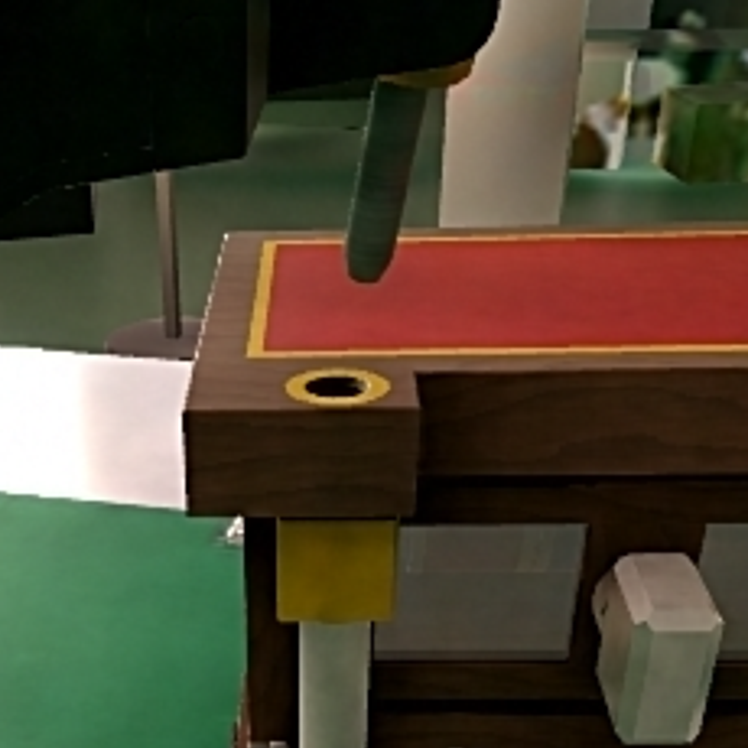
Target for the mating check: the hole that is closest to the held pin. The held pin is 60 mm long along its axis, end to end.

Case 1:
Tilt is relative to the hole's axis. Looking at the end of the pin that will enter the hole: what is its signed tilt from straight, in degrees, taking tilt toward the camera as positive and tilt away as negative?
-14°
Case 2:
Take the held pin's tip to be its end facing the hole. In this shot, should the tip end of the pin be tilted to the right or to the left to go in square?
It should be tilted to the right.
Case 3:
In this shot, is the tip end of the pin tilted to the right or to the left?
It's tilted to the left.
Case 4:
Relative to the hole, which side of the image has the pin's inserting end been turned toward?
Left
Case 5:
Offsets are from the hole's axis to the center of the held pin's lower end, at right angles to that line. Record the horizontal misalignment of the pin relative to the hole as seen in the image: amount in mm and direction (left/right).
2.9 mm right
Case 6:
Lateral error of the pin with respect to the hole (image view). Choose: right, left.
Right
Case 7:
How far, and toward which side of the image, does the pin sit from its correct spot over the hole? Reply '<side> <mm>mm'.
right 2.9mm
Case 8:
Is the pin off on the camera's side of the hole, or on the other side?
the other side
